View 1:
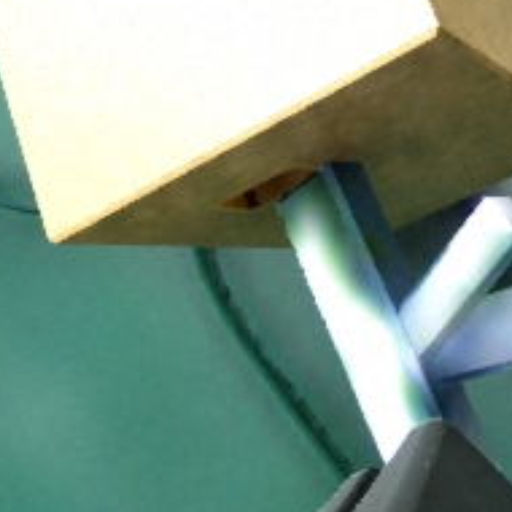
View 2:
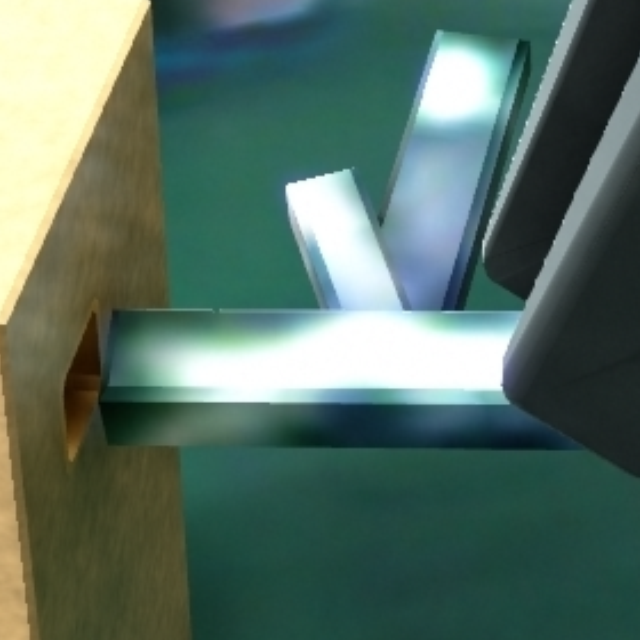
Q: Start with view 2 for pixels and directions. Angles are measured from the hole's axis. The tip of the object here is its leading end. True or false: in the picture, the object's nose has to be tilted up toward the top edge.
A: True
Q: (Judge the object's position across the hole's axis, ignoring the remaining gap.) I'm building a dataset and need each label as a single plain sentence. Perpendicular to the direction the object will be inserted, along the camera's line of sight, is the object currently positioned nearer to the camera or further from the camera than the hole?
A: It is positioned further from the camera.
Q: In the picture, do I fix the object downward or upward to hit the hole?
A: Fix it downward in the picture.
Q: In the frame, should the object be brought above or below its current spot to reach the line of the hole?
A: Below
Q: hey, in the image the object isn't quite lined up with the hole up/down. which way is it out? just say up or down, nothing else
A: up
